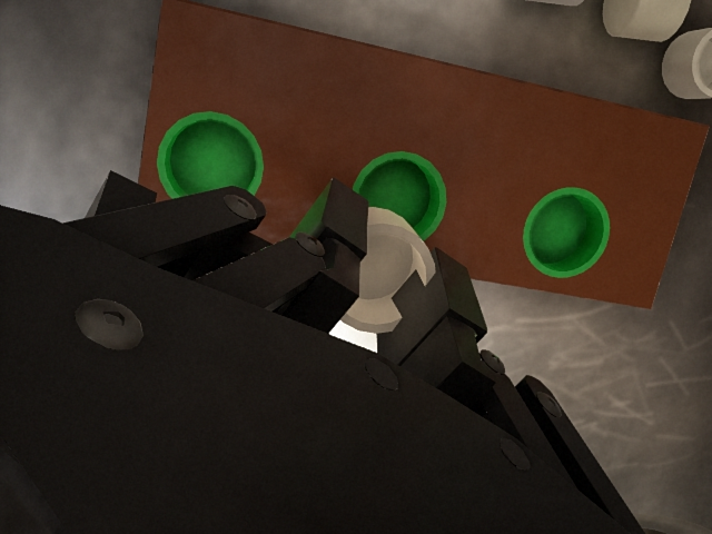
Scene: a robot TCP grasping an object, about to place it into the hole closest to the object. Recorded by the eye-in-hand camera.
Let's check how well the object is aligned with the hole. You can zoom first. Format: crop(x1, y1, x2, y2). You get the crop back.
crop(230, 110, 510, 390)
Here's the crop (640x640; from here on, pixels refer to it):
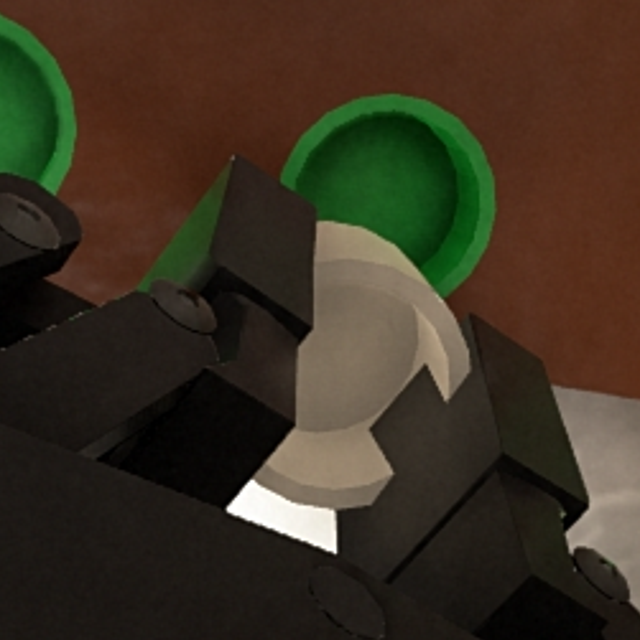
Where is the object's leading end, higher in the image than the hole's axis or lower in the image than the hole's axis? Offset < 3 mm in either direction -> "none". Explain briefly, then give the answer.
Leading end at (318, 333), hole at (386, 207)
Gap along the axis ≈ 30.0 mm
Pushed straight in, it lands at (267, 266)
Its miss has a component of 55.9 px toward the bottom of the picture
Scale that way ≈ 9.83 px/mm
Offset = 55.9 / 9.83 = 5.7 mm
Final answer: lower
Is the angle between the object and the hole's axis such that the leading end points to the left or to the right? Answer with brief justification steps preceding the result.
Leading end at (318, 333)
10 mm back along its center line: (334, 370)
If it were straight, that would be at (341, 363)
The difference has a component of 7.1 px to the left
At about 13.41 px/mm, that's 7.1 / 13.41 = 0.5 mm
Its rear end leans asin(0.5 / 10) = 3° that way, so its leading end points to the right
Final answer: right
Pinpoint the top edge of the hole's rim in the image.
(388, 110)
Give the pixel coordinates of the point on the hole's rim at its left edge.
(291, 209)
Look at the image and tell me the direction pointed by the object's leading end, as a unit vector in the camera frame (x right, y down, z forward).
[-0.10, -0.29, 0.95]
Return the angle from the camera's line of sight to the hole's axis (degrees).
15 degrees
